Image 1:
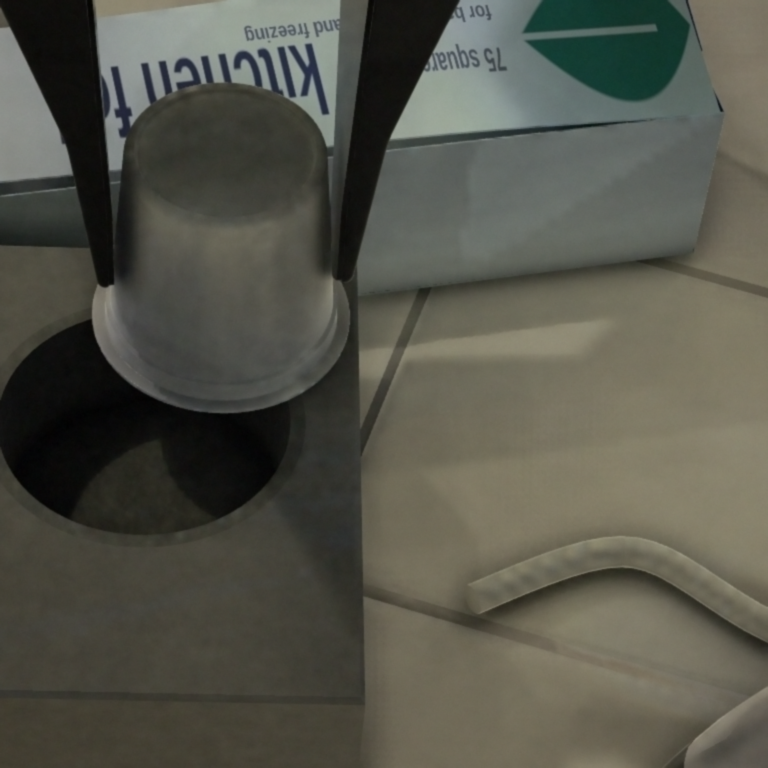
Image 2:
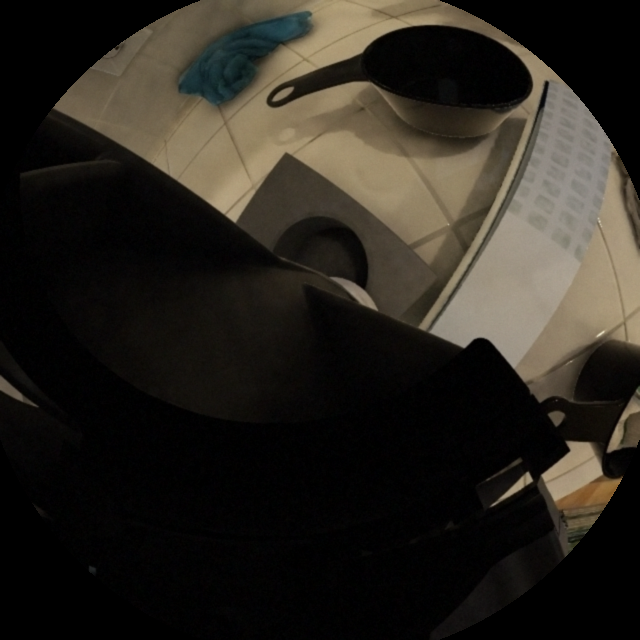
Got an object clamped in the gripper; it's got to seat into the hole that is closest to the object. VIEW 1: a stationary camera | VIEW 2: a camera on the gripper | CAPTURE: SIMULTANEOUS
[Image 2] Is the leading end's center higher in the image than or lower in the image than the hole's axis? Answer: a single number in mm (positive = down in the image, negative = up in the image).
31
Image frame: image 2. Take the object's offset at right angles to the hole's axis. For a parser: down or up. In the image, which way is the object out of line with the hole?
down
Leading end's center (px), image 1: (221, 314)
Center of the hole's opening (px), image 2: (313, 270)
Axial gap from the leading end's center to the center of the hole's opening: 1 mm
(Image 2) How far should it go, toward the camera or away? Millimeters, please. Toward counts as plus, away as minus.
-5 mm
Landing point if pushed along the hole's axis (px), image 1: (221, 316)
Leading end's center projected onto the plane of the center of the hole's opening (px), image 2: (331, 328)
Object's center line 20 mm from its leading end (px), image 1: (223, 246)
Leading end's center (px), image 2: (331, 329)
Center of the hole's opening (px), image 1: (144, 419)
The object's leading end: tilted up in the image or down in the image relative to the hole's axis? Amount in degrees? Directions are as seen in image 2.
1 degree down
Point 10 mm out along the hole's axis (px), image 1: (144, 385)
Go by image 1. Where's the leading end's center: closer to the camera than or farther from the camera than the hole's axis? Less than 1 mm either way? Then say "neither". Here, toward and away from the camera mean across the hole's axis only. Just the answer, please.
Farther
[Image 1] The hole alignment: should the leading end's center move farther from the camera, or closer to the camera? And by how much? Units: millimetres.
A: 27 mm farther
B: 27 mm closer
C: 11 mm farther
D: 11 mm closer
B
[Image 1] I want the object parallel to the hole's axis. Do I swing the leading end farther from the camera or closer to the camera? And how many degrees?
1 degree closer
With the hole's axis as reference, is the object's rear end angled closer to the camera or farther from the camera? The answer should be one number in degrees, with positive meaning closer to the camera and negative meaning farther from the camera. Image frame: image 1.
1
